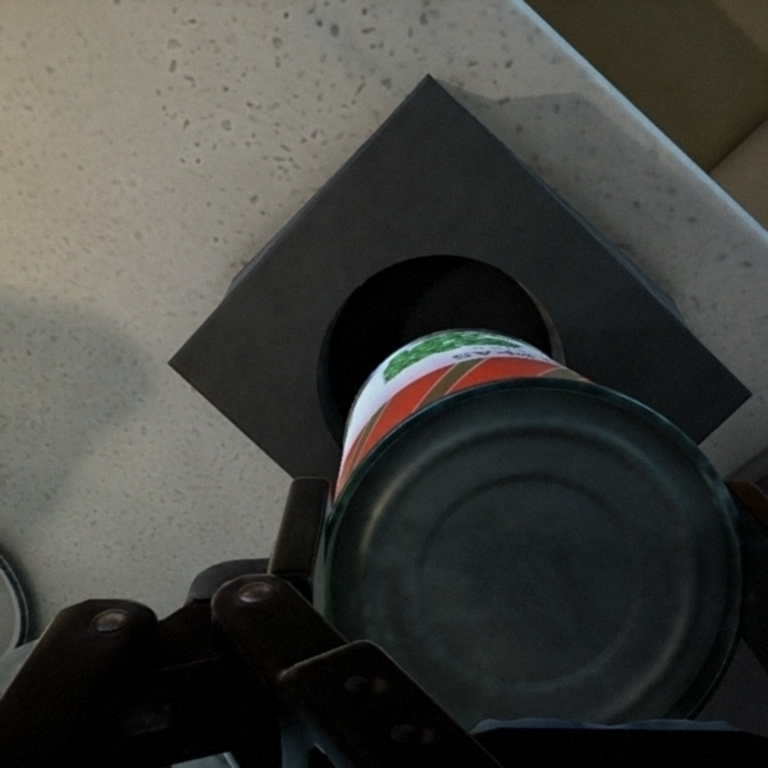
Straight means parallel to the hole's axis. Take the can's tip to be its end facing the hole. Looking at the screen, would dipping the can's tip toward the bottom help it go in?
No
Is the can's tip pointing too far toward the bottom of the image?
Yes
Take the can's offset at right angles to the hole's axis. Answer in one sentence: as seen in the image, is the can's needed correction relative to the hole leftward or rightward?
Its needed correction is leftward.
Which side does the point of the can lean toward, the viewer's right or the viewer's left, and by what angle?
The viewer's left, 3°
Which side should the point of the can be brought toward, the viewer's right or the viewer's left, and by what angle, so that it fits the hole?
The viewer's right, 3°
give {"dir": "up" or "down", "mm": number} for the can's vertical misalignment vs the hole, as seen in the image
{"dir": "down", "mm": 18.6}
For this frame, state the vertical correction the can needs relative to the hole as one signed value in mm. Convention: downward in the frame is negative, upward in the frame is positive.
+18.6 mm
